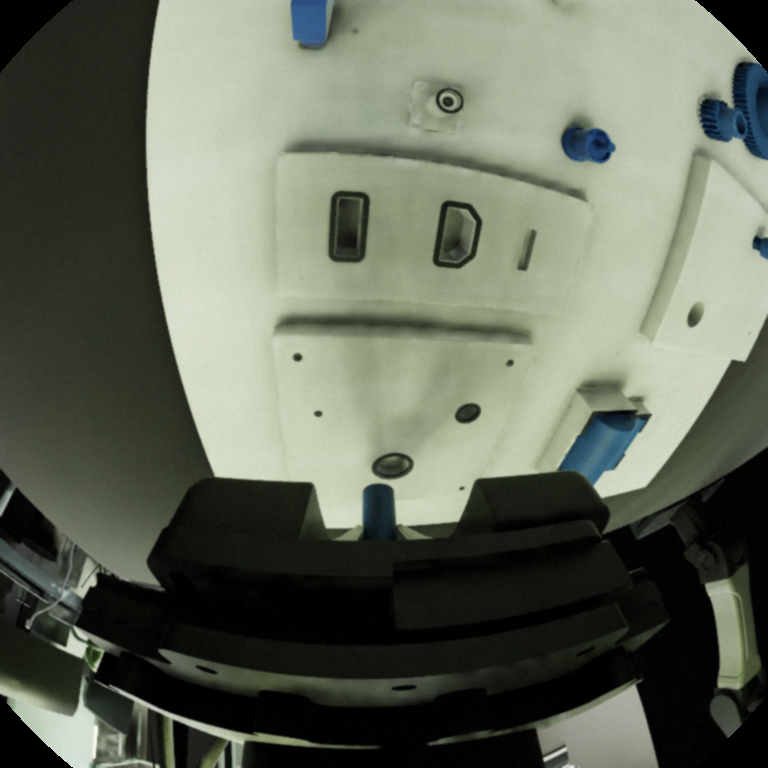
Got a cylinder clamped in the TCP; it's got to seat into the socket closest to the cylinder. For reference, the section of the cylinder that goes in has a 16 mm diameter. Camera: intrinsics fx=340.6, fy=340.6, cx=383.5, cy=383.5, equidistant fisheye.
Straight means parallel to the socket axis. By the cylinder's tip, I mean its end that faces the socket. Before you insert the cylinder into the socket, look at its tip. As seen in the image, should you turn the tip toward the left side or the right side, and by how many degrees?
The left side, 4 degrees

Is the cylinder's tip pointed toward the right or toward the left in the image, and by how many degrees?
Toward the right, 4°

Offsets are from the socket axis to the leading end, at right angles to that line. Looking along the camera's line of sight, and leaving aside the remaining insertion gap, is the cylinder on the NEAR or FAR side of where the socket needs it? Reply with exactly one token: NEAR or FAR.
FAR

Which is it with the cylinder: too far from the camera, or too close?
Too far from the camera, 1.3 mm.

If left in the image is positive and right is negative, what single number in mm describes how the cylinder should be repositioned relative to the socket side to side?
-9.1 mm

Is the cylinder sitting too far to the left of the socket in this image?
Yes
